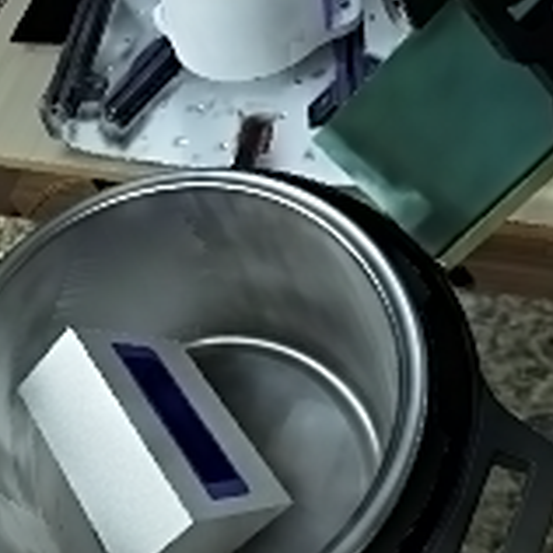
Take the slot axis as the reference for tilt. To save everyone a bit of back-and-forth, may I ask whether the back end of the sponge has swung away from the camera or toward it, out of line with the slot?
Away
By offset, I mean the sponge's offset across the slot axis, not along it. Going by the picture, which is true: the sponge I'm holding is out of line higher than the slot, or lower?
higher
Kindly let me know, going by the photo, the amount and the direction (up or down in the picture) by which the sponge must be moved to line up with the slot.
Down, 4.7 mm
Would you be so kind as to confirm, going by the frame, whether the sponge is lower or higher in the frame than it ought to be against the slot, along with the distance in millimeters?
Higher, 4.7 mm
